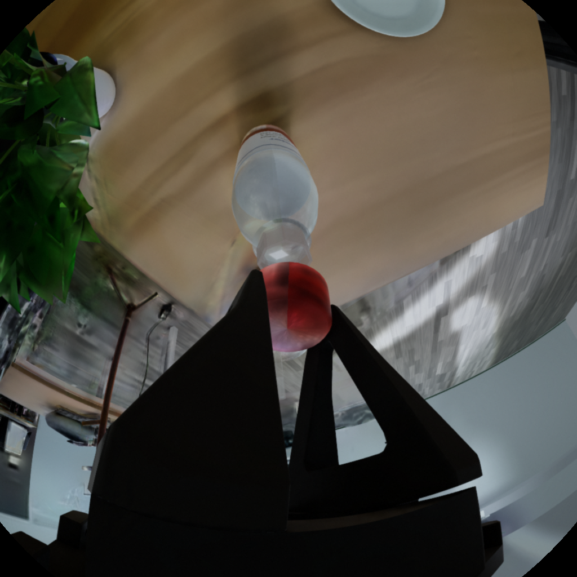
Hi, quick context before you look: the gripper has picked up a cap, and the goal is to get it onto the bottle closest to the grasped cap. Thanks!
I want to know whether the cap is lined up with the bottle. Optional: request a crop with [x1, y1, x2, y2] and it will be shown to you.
[200, 190, 370, 360]
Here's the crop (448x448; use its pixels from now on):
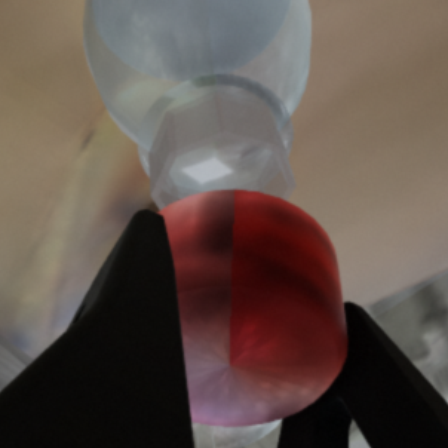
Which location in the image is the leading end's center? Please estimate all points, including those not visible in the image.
(232, 277)
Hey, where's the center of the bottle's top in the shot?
(223, 190)
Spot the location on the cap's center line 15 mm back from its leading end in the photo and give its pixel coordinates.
(231, 353)
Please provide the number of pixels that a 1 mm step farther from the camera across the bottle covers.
4.1
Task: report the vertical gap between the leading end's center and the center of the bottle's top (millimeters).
27.1 mm
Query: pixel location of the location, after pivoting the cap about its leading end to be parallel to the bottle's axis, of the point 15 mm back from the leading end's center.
(246, 357)
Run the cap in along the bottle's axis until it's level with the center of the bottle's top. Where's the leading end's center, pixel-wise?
(214, 165)
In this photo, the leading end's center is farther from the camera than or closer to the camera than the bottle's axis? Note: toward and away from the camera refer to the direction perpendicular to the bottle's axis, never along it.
Closer
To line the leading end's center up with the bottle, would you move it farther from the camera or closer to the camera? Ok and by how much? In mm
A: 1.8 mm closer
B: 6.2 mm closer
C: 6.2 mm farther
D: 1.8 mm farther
C
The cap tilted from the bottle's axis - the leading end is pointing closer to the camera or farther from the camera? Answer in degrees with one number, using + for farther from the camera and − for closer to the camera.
5
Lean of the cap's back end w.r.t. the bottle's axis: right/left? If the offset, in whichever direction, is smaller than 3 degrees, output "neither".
Left
